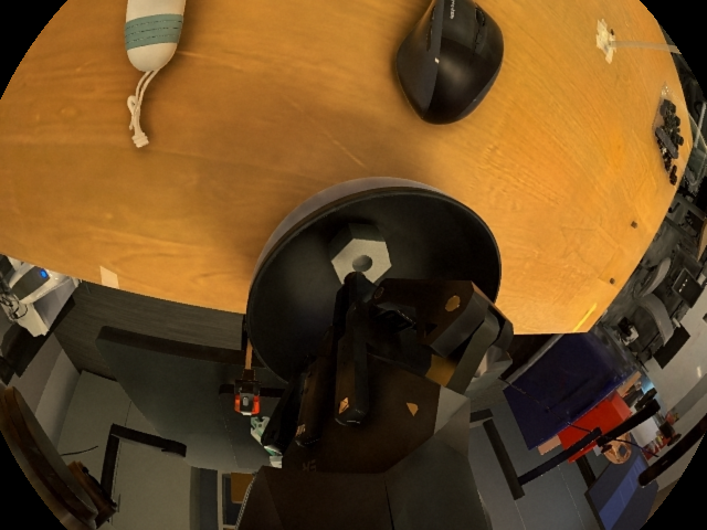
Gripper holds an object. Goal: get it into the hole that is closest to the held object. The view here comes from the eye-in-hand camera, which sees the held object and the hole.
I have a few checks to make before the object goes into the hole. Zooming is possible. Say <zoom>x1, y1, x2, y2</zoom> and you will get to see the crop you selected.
<zoom>280, 210, 400, 330</zoom>
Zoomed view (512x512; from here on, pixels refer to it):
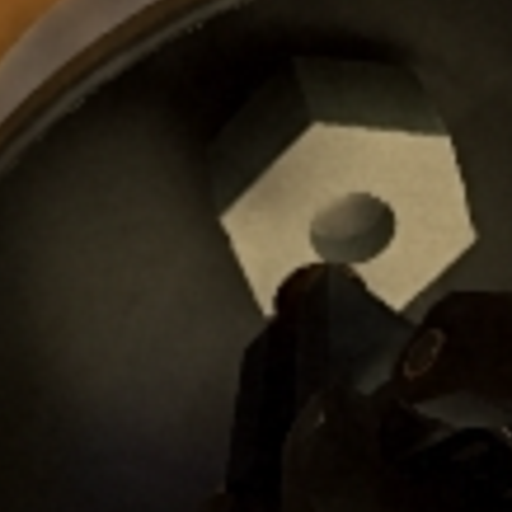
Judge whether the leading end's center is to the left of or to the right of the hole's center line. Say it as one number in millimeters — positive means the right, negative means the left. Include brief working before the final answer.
Leading end at [320, 297], hole at [353, 230]
Gap along the axis ≈ 22.7 mm
Pushed straight in, it lands at [296, 215]
Its miss has a component of 49.5 px to the left
Scale that way ≈ 5.65 px/mm
Offset = 49.5 / 5.65 = 8.8 mm
So: -8.8
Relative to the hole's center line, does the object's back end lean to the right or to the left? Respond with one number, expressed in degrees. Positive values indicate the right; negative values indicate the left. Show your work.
Leading end at [320, 297]
10 mm back along its center line: [331, 338]
If it were straight, that would be at [331, 338]
The difference has a component of 0.1 px to the left
At about 6.54 px/mm, that's 0.1 / 6.54 = 0.0 mm
Its back end leans asin(0.0 / 10) = 0° that way
So: 0
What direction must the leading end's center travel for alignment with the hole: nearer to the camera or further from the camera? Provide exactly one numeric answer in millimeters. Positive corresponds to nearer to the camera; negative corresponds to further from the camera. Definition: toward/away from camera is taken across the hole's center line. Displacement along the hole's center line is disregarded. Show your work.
Leading end at [320, 297], hole at [353, 230]
Gap along the axis ≈ 22.7 mm
Pushed straight in, it lands at [296, 215]
Its miss has a component of 31.1 px nearer to the camera
Scale that way ≈ 4.48 px/mm
Offset = 31.1 / 4.48 = 6.9 mm
So: -6.9
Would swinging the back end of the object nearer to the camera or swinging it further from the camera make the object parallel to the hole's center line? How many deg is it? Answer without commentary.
0°
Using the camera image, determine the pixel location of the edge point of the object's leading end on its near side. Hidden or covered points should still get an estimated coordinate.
[308, 262]
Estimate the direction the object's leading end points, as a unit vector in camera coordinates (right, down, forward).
[-0.18, -0.59, 0.79]
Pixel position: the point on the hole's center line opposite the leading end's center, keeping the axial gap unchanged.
[381, 311]
